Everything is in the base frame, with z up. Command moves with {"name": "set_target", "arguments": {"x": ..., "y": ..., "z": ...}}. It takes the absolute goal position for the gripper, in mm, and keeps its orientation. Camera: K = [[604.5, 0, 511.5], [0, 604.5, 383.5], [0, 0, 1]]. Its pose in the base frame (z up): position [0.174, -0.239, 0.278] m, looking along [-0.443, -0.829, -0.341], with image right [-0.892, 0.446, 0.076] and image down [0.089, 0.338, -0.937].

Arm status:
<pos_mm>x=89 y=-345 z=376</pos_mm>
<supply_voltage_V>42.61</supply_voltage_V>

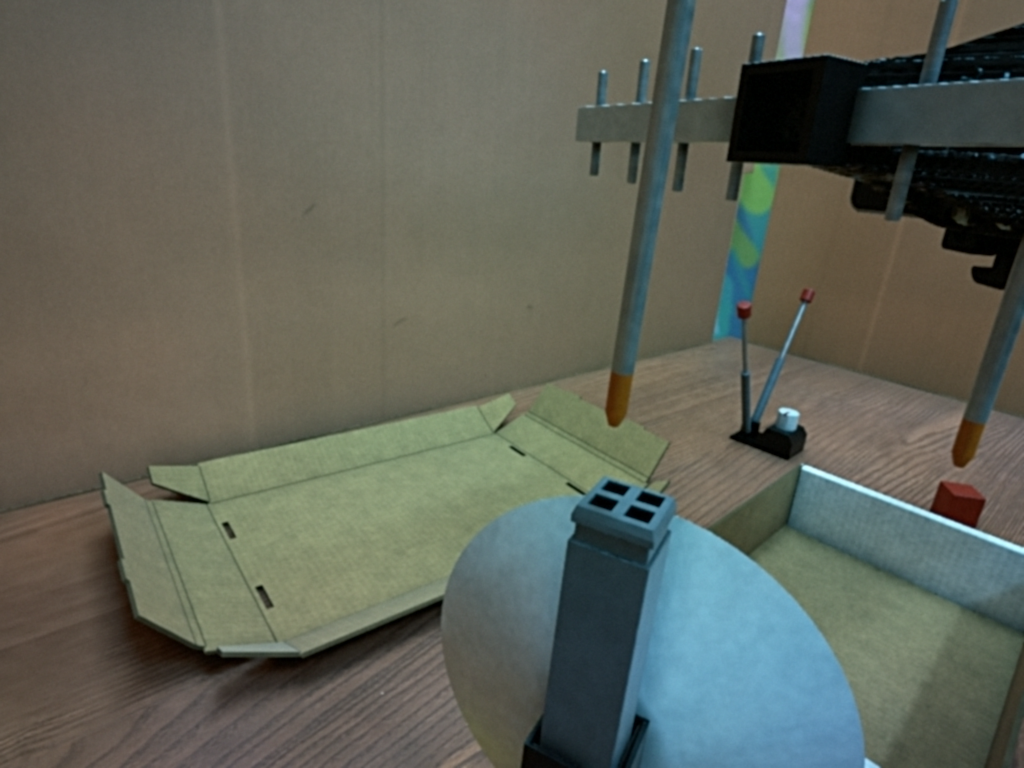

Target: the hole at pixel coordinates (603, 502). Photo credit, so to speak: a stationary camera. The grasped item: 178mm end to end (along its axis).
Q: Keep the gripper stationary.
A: {"name": "set_target", "arguments": {"x": 89, "y": -345, "z": 376}}
